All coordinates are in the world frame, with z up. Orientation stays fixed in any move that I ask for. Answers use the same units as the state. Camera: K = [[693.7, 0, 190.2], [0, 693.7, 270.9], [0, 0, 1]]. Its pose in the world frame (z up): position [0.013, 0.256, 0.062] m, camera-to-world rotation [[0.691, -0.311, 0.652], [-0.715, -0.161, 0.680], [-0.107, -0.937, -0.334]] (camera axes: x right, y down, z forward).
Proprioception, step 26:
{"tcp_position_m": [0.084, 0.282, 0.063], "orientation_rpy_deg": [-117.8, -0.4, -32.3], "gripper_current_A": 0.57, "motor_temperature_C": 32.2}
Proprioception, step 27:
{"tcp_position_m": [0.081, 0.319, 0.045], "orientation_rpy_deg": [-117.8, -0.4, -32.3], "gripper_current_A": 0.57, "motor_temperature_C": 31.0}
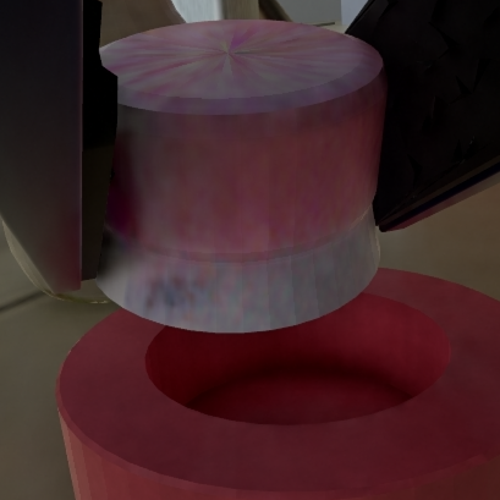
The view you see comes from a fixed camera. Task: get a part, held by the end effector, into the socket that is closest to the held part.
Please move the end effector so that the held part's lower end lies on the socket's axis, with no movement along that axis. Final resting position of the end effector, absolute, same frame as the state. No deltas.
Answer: [0.085, 0.313, 0.045]

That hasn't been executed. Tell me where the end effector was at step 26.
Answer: [0.084, 0.282, 0.063]

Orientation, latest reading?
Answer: [-117.8, -0.4, -32.3]
